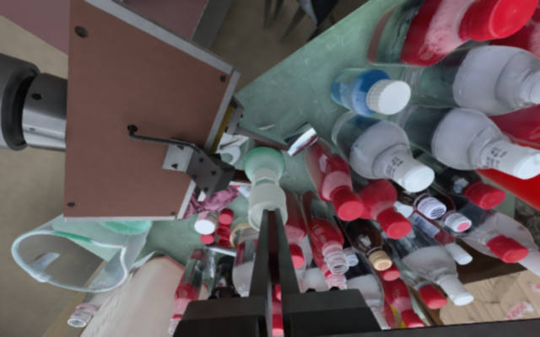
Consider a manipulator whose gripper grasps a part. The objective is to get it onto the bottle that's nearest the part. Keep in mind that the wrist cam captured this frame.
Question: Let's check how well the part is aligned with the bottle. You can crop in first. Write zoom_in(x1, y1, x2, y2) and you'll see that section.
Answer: zoom_in(220, 150, 320, 250)
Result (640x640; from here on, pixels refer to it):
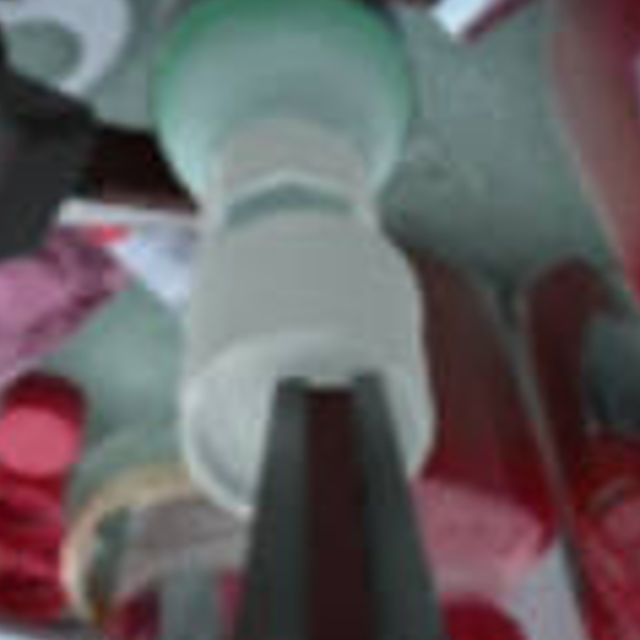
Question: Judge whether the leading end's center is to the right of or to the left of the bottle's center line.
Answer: Right
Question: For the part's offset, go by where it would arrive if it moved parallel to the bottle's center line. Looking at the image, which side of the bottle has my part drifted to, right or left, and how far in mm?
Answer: Right, 1.3 mm
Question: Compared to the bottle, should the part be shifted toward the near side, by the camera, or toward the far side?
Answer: Toward the near side, 2.9 mm.
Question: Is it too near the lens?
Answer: No
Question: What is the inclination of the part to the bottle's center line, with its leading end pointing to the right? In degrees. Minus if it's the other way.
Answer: 1
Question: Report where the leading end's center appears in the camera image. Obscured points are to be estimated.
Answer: (303, 304)
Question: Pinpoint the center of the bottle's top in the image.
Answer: (290, 250)
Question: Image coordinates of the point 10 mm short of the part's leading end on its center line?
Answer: (304, 349)
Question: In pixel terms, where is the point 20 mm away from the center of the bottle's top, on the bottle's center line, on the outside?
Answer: (294, 340)
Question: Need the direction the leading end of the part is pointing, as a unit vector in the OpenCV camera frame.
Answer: [-0.03, -0.43, 0.90]
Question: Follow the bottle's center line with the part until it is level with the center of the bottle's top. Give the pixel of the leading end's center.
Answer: (300, 266)
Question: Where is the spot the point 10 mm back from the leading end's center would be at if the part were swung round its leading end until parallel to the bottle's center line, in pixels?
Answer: (306, 352)
